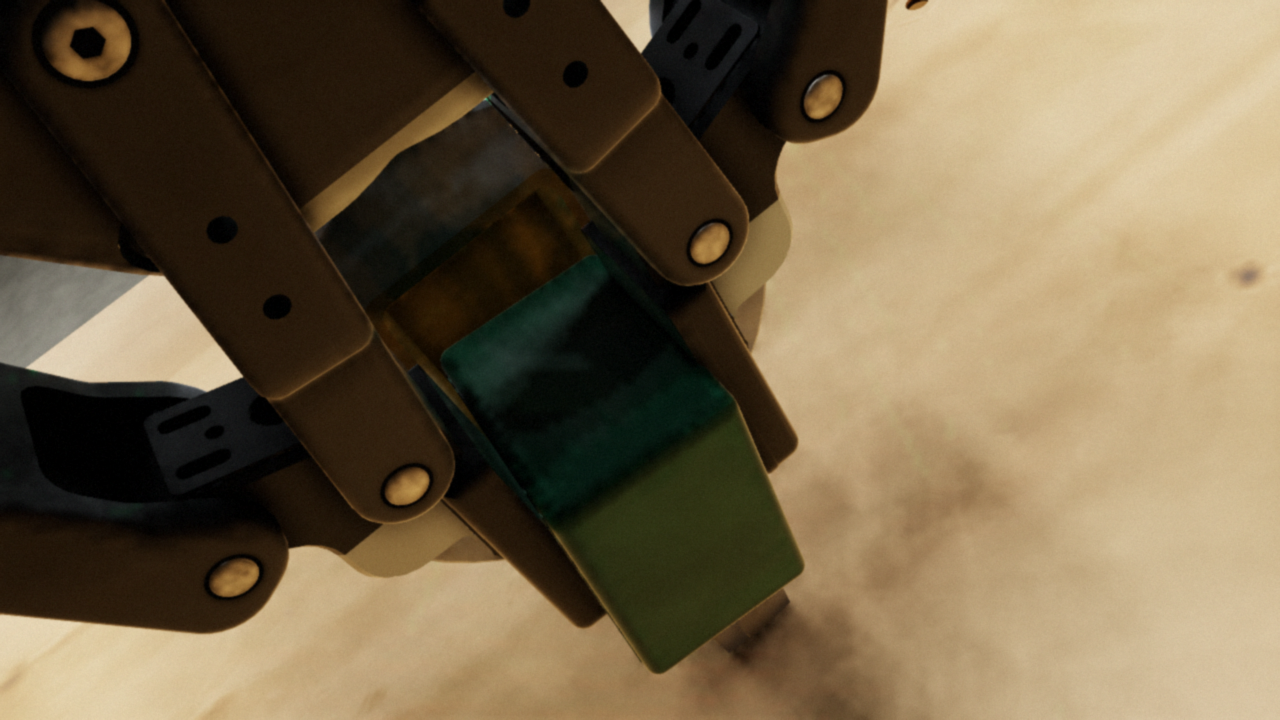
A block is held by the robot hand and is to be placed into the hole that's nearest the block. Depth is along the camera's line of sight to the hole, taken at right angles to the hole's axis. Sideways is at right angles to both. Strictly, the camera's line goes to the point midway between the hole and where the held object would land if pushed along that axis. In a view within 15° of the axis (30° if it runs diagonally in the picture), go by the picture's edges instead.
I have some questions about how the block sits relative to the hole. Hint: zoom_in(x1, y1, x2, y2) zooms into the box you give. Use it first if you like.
zoom_in(210, 0, 790, 580)
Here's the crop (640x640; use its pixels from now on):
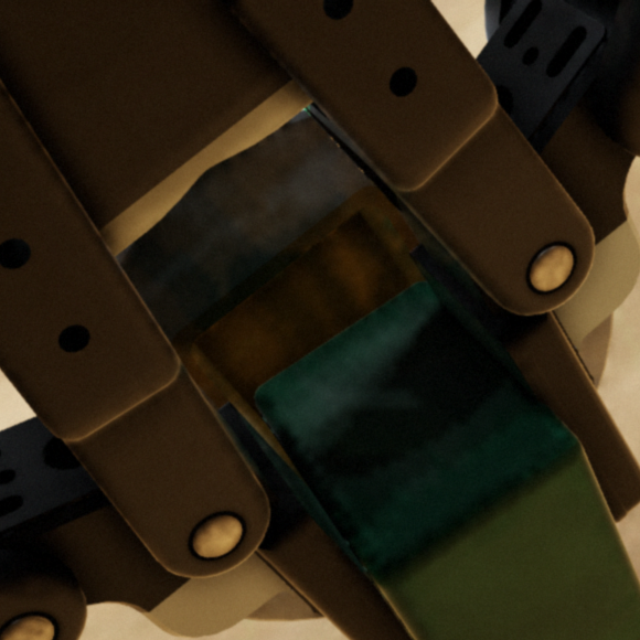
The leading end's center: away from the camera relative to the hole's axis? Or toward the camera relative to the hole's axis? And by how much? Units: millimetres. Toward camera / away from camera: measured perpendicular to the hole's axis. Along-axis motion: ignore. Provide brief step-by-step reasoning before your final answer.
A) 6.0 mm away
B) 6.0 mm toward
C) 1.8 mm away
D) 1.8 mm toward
Leading end at [393, 428], hole at [365, 383]
Gap along the axis ≈ 3.2 mm
Pushed straight in, it lands at [382, 416]
Its miss has a component of 36.6 px away from the camera
Scale that way ≈ 6.05 px/mm
Offset = 36.6 / 6.05 = 6.0 mm
=> A
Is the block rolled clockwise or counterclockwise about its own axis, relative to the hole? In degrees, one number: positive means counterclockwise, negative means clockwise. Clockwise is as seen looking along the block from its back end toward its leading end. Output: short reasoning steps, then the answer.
Across its leading end, its midline runs from [310, 484] to [474, 373]
Matched to the hole, that would run from [314, 489] to [470, 367]
So it's rolled about 6° clockwise
=> -6
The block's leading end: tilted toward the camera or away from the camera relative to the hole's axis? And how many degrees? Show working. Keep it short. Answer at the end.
Leading end at [393, 428]
30 mm back along its center line: [508, 575]
If it were straight, that would be at [502, 559]
The difference has a component of 17.1 px away from the camera
At about 6.01 px/mm, that's 17.1 / 6.01 = 2.8 mm
Its back end leans asin(2.8 / 30) = 5° that way, so its leading end points toward the camera
=> toward, 5 degrees
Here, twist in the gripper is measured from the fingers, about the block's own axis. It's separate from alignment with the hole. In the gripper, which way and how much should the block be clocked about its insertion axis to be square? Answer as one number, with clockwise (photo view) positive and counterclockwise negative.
-6°
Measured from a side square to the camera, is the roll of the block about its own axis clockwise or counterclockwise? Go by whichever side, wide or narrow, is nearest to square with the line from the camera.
clockwise
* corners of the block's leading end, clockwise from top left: [244, 388], [423, 270], [517, 462], [366, 566]
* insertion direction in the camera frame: [-0.46, -0.48, 0.75]
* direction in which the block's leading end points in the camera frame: [-0.48, -0.54, 0.69]
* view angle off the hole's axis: 38 degrees
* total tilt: 6 degrees
